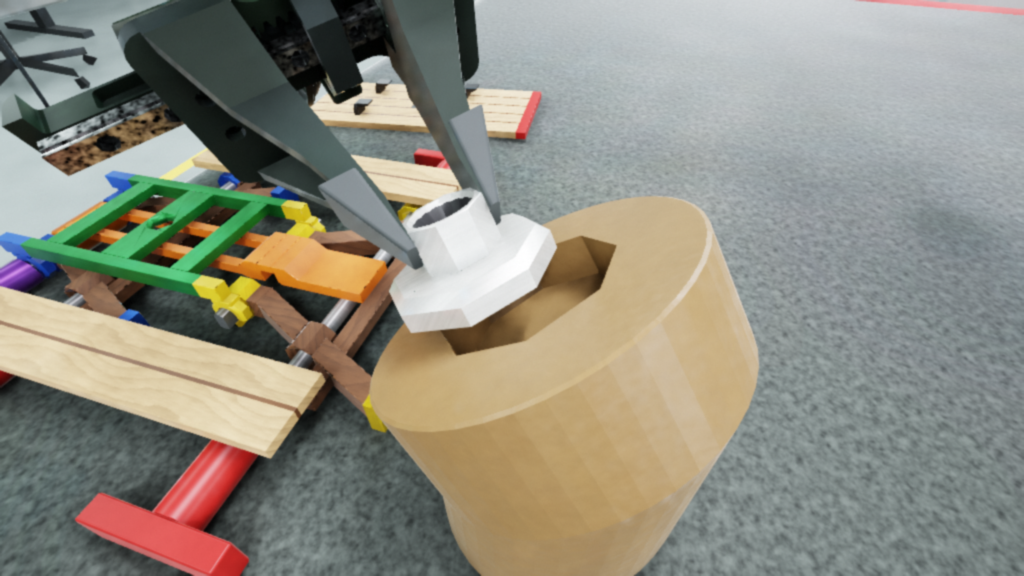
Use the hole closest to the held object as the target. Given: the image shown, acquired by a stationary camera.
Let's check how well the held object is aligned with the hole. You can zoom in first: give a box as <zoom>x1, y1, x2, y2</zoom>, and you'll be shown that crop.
<zoom>310, 20, 760, 470</zoom>
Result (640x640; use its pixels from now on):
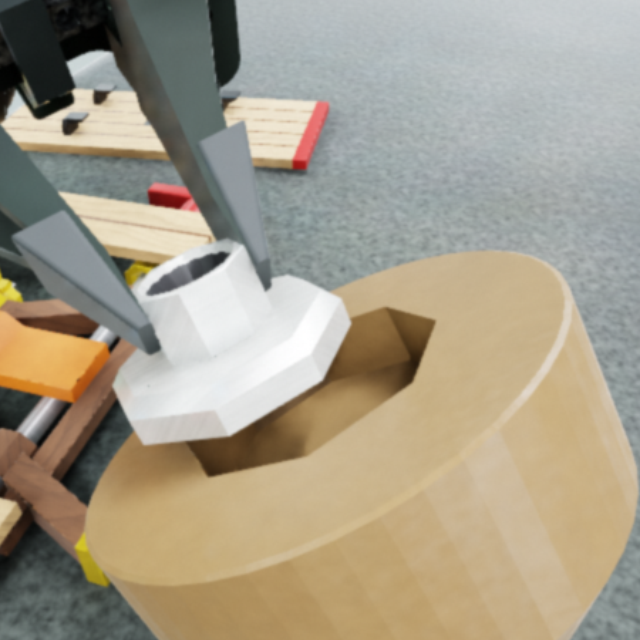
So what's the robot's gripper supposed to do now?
Tilt the held object's tail end 5° left and 7° to the far side, pivoting on its leading end. Move the held object 10.2 mm right and 9.5 mm to the near side. Then push it straight in.
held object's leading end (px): (235, 368)
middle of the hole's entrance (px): (305, 383)
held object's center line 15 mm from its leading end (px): (203, 304)
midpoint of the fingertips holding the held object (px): (206, 308)
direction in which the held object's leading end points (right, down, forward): [0.38, 0.80, 0.46]
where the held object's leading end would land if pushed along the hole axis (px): (252, 395)
